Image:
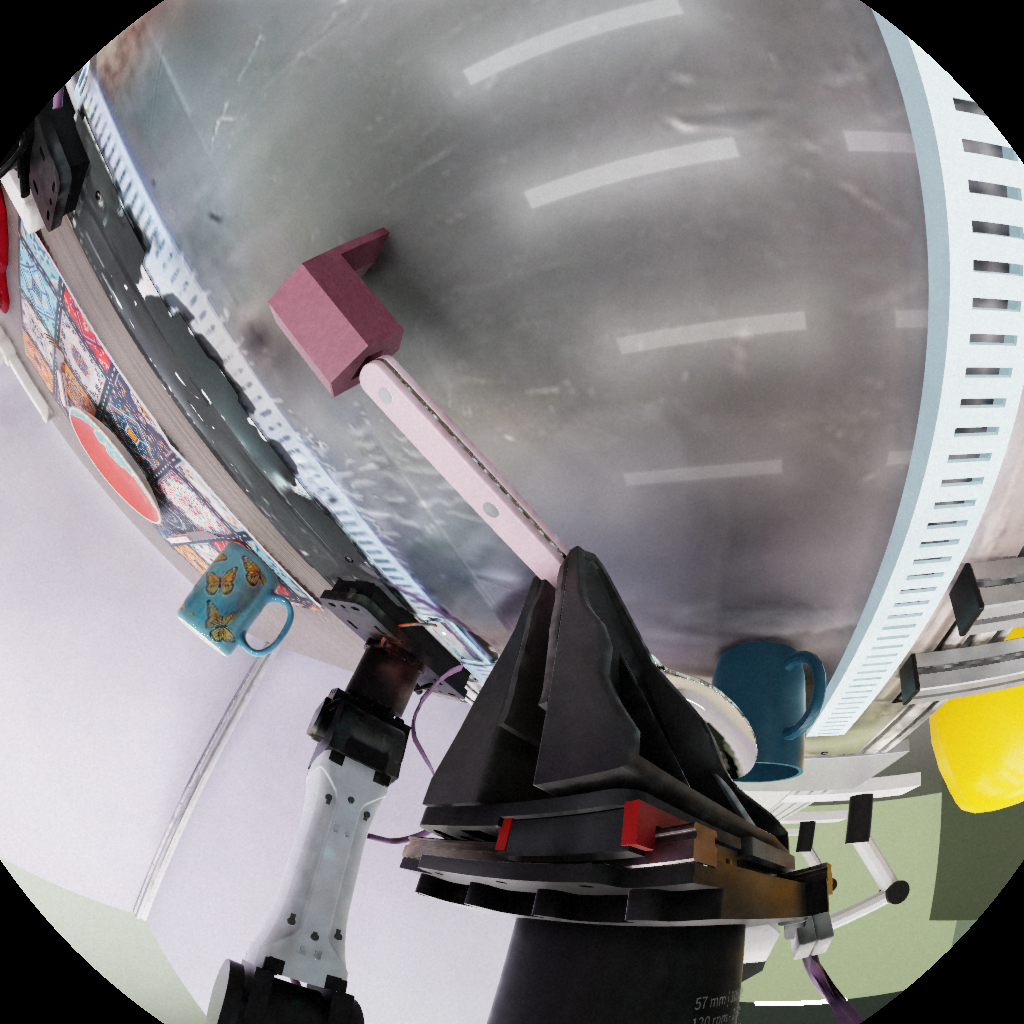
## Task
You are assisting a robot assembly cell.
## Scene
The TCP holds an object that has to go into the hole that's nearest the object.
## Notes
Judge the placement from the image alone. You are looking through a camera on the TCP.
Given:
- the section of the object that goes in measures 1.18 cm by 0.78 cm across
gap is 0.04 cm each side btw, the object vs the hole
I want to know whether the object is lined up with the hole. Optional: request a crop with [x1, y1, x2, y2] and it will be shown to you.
[300, 310, 450, 460]
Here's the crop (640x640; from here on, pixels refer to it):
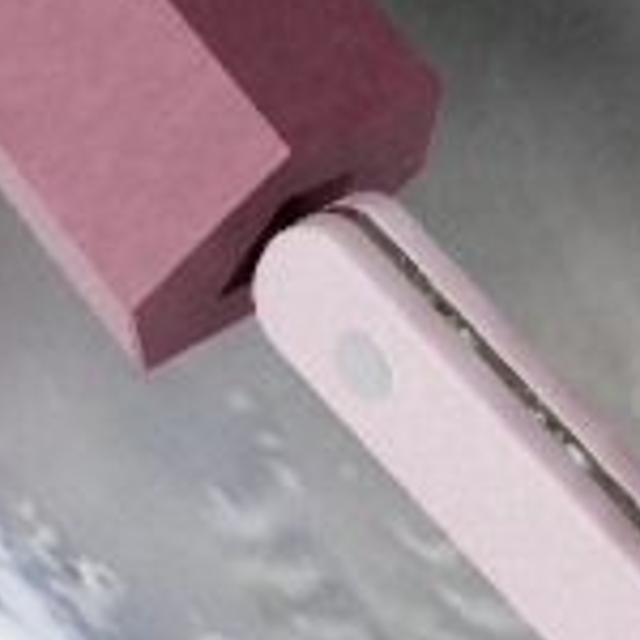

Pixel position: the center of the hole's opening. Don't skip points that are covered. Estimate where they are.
(287, 233)

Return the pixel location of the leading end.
(296, 231)

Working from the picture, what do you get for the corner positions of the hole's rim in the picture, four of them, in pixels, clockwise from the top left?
(282, 201), (363, 164), (292, 261), (214, 301)

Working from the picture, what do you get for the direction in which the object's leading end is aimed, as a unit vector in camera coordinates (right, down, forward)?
[-0.67, -0.73, -0.17]

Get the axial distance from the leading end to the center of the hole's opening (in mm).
2.8 mm

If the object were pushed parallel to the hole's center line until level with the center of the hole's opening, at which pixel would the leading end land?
(272, 202)

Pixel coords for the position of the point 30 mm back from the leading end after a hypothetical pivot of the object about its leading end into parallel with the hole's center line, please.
(560, 556)

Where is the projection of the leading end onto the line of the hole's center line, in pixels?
(309, 260)

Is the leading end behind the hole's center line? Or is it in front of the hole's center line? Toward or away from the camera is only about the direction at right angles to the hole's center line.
In front

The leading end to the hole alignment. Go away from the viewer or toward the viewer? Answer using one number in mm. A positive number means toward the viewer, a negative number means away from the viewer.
-9.0

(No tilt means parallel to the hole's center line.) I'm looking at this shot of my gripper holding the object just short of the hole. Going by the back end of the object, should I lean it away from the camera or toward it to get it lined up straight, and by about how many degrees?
Away from the camera, 3°

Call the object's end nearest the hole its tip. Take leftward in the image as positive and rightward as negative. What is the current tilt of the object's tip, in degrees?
3°

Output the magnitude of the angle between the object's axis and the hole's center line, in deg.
4°
